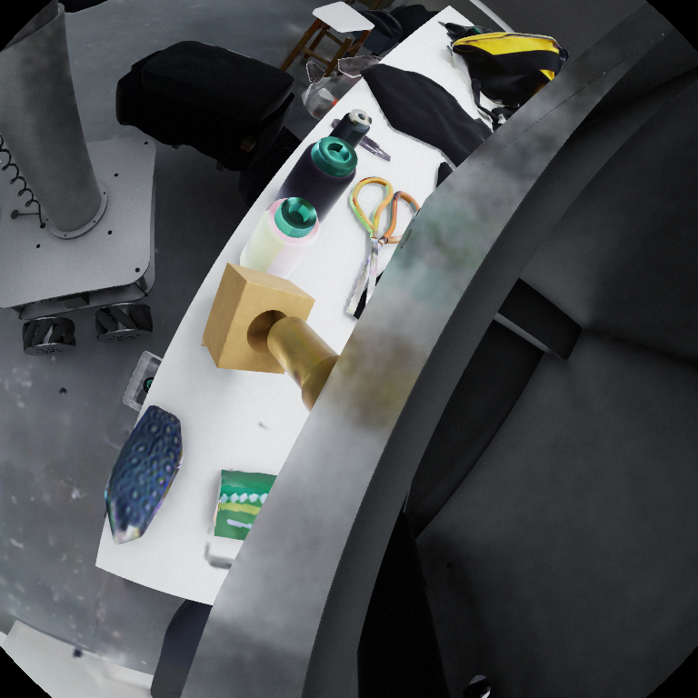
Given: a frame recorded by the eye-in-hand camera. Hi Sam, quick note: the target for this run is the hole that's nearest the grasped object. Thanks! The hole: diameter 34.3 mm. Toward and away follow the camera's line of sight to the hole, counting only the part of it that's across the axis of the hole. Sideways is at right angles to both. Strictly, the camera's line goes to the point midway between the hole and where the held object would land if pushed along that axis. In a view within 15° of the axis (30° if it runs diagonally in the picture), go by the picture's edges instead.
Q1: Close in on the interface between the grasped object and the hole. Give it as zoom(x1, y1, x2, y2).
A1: zoom(240, 270, 400, 430)
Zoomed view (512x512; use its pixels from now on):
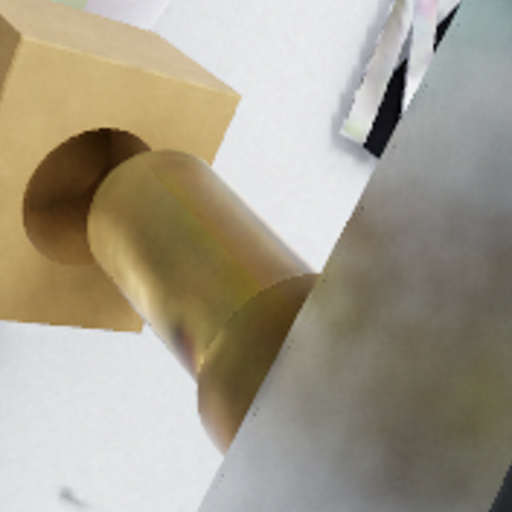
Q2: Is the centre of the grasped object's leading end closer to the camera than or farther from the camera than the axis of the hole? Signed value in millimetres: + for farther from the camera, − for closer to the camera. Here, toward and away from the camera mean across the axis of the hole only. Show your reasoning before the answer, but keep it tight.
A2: Leading end at [155, 216], hole at [93, 199]
Gap along the axis ≈ 9.0 mm
Pushed straight in, it lands at [137, 198]
Its miss has a component of 29.6 px farther from the camera
Scale that way ≈ 3.49 px/mm
Offset = 29.6 / 3.49 = 8.5 mm
=> +8.5
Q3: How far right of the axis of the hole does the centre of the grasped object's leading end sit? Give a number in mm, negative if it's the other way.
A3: +7.5
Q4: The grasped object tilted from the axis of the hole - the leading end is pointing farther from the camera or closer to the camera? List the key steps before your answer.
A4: If it were straight, the grasped object would be seen about 40° from end-on
It's seen about 29° from end-on
Its back end leans 40 - 29 = 11° closer to the camera, so its leading end points farther from the camera
=> Farther
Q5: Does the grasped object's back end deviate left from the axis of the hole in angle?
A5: Yes
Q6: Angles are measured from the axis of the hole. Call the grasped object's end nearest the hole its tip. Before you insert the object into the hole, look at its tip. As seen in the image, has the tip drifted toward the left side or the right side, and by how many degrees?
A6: The right side, 2 degrees
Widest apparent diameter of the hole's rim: 153 px
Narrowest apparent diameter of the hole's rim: 122 px
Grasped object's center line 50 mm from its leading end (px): [244, 316]
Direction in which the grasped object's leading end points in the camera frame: [-0.48, -0.40, 0.78]
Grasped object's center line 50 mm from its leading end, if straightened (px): [274, 337]
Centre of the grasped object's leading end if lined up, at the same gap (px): [110, 217]
